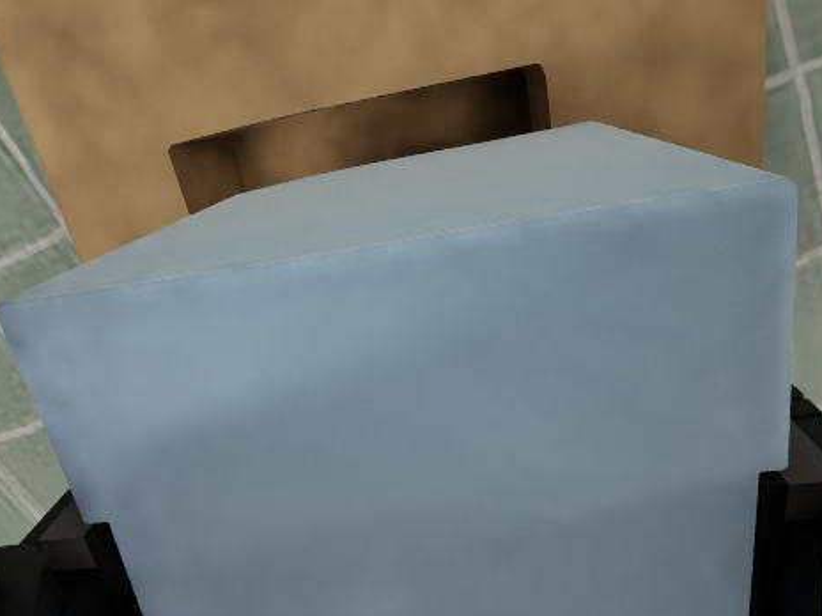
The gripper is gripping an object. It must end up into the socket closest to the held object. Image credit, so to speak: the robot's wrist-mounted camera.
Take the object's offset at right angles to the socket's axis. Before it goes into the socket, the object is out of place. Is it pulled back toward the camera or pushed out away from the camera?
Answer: Pushed out

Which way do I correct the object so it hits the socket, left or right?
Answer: left

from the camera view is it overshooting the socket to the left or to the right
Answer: to the right
